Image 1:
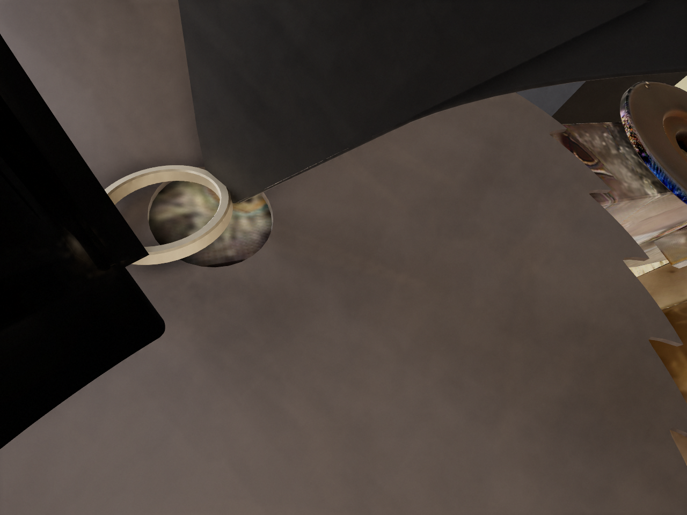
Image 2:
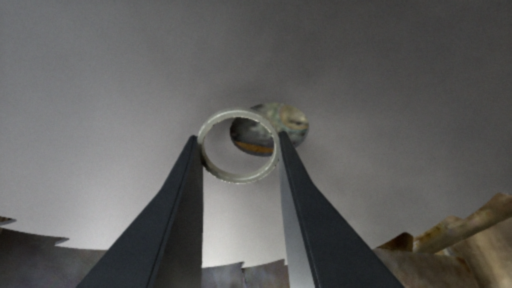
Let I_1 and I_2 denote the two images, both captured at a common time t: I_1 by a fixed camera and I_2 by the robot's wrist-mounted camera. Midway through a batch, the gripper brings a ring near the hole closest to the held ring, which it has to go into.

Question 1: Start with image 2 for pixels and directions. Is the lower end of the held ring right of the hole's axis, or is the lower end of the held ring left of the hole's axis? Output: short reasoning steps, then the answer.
Leading end at [239, 145], hole at [269, 132]
Gap along the axis ≈ 6.6 mm
Pushed straight in, it lands at [238, 131]
Its miss has a component of 30.6 px left
Scale that way ≈ 2.62 px/mm
Offset = 30.6 / 2.62 = 11.7 mm
So: Left

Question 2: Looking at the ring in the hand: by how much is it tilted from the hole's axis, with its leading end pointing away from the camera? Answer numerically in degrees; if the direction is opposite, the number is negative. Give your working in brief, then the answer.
If it were straight, the ring would be seen about 50° from end-on
It's seen about 30° from end-on
Its rear end leans 50 - 30 = 20° closer to the camera, so its leading end points farther from the camera
So: +20

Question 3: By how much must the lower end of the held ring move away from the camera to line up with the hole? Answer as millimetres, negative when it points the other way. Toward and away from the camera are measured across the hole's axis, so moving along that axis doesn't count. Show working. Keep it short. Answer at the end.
Image 2: leading end at [239, 145], hole at [269, 132]
Image 1: leading end at [165, 215], hole at [213, 213]
Let g be the gap along the axis, d the offset away from image 2's camera, and s the offset to the right in image 2
s ≈ -11.7 mm
In image 2 it looks 3.3 mm out along the axis: 0.75 g + 0.67 d + 0.04 s = 3.3
In image 1 it looks -1.0 mm out along the axis: 0.55 g - 0.69 d + 0.48 s = -1.0
Solving: g = 6.4 mm, d = -1.6 mm
So: +1.6
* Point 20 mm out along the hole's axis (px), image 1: [214, 162]
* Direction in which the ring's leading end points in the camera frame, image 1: [-0.03, 0.67, 0.74]
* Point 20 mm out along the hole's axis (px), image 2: [274, 175]
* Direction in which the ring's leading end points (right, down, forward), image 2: [-0.02, -0.50, 0.87]
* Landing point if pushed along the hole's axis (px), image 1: [167, 230]

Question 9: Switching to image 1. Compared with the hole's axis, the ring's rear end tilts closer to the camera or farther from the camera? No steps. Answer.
Farther

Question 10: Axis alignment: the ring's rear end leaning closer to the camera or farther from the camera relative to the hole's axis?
Farther
